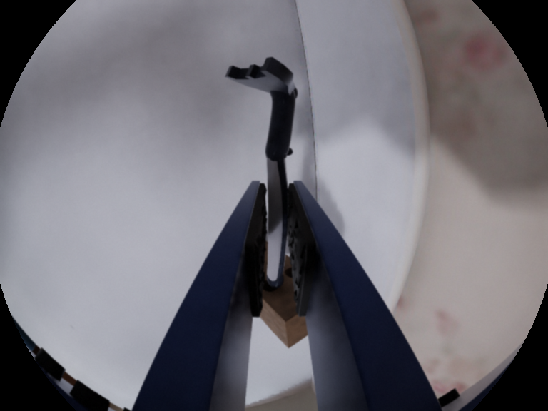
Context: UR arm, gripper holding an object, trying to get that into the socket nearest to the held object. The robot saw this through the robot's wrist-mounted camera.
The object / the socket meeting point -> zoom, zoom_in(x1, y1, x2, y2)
zoom_in(220, 220, 320, 320)
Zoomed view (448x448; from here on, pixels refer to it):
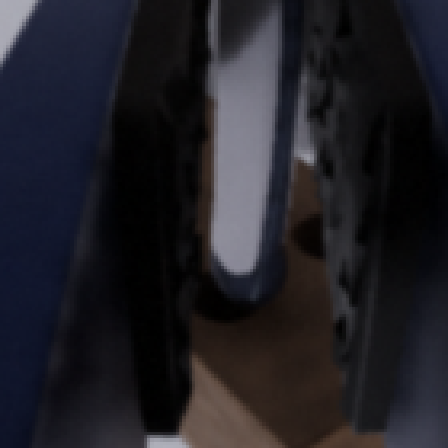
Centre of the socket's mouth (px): (224, 294)
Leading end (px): (248, 285)
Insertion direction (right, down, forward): [0.11, 0.93, 0.35]
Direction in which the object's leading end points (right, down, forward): [-0.01, 0.82, 0.57]
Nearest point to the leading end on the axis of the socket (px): (222, 285)
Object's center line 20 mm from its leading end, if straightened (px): (232, 171)
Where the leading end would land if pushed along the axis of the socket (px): (249, 294)
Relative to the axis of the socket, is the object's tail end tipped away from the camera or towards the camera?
Towards
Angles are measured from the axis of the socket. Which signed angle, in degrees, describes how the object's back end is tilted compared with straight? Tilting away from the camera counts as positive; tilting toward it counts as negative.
-15°
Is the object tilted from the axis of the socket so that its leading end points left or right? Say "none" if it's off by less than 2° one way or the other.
Left
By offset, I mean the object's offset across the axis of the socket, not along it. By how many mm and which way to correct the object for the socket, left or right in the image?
3.5 mm left
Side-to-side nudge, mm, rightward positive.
-3.5 mm
